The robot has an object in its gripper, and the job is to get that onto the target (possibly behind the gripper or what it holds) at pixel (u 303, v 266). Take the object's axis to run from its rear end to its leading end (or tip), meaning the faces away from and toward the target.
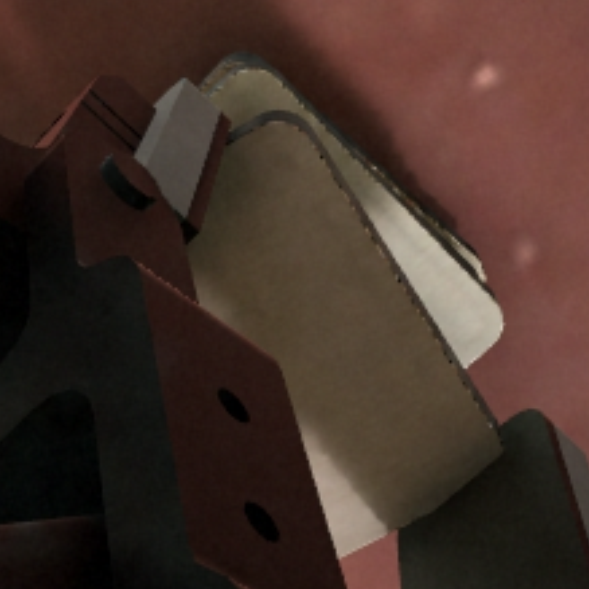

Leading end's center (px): (294, 336)
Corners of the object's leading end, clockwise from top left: (71, 223), (292, 94), (514, 447), (296, 556)
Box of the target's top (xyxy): [89, 52, 520, 467]
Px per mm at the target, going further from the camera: 7.5
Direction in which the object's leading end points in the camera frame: [0.09, -0.27, 0.96]
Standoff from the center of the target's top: 22.3 mm
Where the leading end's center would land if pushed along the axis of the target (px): (299, 272)
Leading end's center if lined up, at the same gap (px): (299, 330)
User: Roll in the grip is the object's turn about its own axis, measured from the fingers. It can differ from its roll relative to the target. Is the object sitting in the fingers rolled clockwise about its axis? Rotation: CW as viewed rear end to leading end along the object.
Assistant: Yes
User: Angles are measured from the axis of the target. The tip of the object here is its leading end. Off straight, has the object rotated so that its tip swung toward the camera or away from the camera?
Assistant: Toward the camera
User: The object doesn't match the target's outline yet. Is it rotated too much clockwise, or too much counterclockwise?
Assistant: It's rotated too much clockwise.
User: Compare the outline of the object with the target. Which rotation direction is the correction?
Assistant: Counterclockwise
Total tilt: 3°
